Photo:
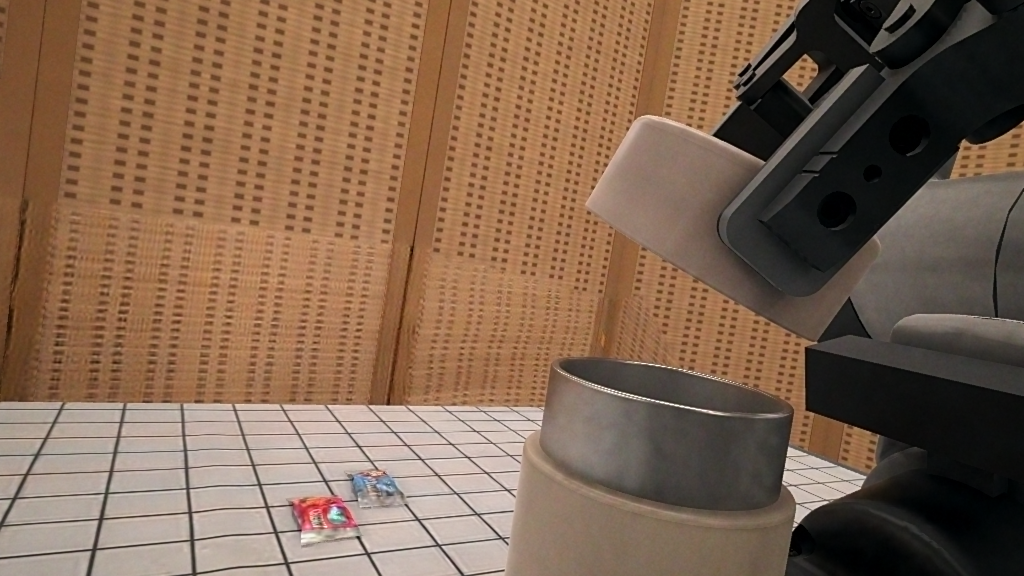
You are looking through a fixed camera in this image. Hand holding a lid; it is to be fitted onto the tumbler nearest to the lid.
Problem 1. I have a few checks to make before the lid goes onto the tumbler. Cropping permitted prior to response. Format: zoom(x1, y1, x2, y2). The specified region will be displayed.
zoom(530, 160, 940, 570)
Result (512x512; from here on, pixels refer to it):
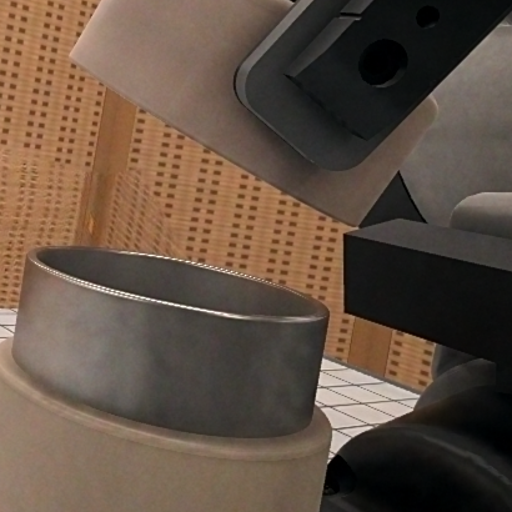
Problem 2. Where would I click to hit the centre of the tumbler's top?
x=171, y=275
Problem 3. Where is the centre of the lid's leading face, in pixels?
x=205, y=137
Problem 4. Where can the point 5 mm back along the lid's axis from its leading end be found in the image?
x=219, y=116
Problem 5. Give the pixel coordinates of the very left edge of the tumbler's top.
x=28, y=248
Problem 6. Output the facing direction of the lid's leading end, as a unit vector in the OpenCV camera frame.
[-0.49, 0.85, 0.22]
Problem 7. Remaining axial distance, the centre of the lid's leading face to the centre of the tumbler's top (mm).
27 mm
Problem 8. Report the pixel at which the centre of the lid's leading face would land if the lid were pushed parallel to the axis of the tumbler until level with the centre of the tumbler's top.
x=183, y=272
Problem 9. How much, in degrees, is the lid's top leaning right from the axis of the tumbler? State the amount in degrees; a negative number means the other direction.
23
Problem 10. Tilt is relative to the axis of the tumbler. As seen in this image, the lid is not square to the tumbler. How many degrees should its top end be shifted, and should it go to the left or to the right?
23 degrees, to the left
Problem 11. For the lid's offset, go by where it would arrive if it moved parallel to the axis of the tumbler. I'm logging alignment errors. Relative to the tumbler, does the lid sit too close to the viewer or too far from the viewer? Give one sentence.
It sits too far from the viewer.
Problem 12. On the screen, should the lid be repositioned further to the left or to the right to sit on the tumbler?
It should be repositioned further to the left.
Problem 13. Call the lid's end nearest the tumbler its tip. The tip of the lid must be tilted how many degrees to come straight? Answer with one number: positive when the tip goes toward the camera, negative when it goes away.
+5°
